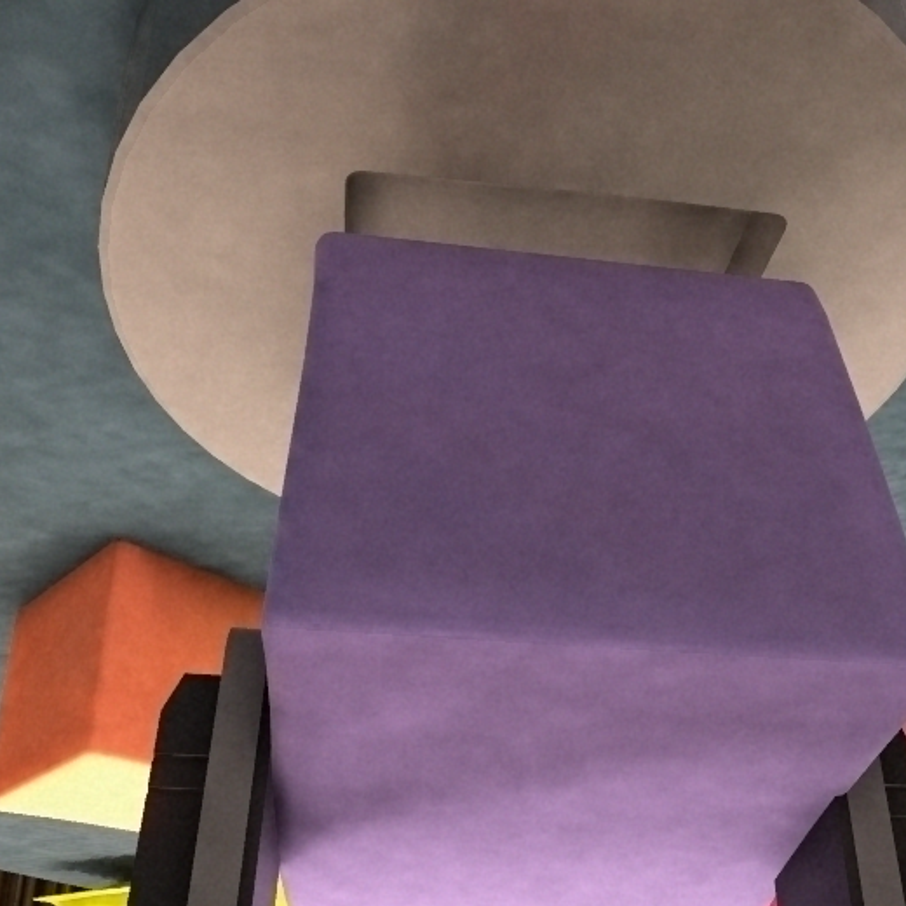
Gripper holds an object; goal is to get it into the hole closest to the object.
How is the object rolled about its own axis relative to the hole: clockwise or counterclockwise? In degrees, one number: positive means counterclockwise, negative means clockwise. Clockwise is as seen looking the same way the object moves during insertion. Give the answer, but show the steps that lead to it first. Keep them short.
Across its leading end, its midline runs from x=325, y=429 to x=741, y=464
Matched to the hole, that would run from x=324, y=425 to x=740, y=467
So it's rolled about 1° counterclockwise
Answer: 1

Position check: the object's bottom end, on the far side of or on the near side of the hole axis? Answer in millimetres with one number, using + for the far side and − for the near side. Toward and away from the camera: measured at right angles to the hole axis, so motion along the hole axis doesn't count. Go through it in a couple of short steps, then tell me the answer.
Leading end at x=539, y=447, hole at x=536, y=348
Gap along the axis ≈ 31.8 mm
Pushed straight in, it lands at x=530, y=297
Its miss has a component of 50.8 px to the near side
Scale that way ≈ 3.83 px/mm
Offset = 50.8 / 3.83 = 13.3 mm
Answer: -13.3

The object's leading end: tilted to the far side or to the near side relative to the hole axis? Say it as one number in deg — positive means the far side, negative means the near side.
14

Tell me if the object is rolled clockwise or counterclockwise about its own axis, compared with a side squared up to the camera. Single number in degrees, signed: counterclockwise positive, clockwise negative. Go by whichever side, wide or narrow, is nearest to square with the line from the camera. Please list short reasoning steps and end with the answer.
Across its leading end, its midline runs from x=325, y=429 to x=741, y=464
Square to the camera, that would run from x=329, y=461 to x=750, y=433
So it's rolled about 11° clockwise
Answer: -11

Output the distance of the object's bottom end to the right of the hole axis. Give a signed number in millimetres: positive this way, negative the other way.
-0.5

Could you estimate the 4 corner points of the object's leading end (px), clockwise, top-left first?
x=318, y=223, x=815, y=277, x=688, y=598, x=329, y=575

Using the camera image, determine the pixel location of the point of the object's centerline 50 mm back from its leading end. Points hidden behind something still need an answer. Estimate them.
x=554, y=693

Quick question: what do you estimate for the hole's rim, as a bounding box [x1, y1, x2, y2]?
[341, 165, 793, 468]

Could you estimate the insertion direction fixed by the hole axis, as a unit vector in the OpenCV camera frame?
[-0.04, -0.92, 0.39]

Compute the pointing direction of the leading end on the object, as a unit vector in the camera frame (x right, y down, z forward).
[-0.03, -0.80, 0.60]

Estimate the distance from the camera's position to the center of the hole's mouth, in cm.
19.9 cm

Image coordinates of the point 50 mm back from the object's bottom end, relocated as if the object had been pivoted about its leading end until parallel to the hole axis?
x=555, y=734

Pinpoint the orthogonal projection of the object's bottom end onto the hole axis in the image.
x=544, y=491

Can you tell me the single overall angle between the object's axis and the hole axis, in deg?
14°

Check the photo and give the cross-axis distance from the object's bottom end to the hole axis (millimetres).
13.3 mm
